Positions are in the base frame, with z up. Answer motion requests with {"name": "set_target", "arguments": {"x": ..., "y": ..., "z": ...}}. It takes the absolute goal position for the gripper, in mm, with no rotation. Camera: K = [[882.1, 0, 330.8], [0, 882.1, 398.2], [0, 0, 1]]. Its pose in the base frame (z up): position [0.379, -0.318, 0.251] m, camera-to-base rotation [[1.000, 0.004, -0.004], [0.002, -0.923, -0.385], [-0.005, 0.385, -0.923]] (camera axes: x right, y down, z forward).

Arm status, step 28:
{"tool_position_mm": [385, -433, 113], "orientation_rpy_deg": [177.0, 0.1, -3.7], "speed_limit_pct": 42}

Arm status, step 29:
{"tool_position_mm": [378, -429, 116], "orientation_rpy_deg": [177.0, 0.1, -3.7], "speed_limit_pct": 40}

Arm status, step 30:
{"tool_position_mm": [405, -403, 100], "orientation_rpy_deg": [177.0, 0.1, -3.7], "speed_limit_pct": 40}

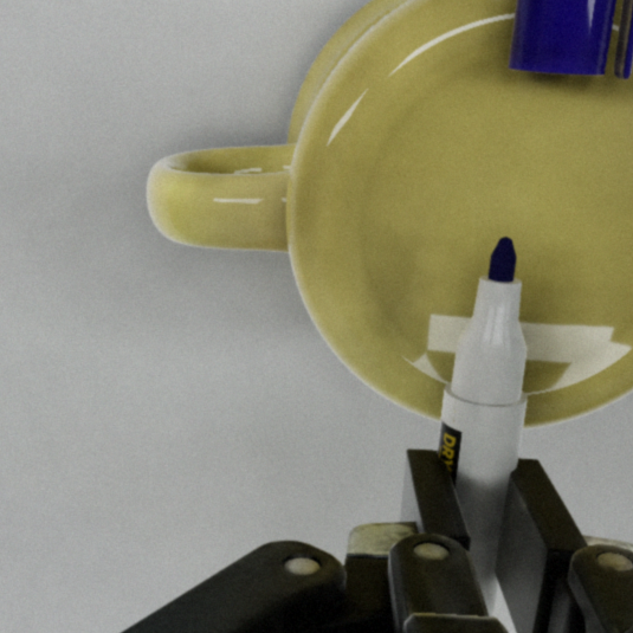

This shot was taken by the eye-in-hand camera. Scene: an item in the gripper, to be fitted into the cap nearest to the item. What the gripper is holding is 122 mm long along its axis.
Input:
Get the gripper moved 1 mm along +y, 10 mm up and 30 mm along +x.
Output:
{"name": "set_target", "arguments": {"x": 435, "y": -402, "z": 110}}

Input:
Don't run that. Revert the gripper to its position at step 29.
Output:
{"name": "set_target", "arguments": {"x": 378, "y": -429, "z": 116}}
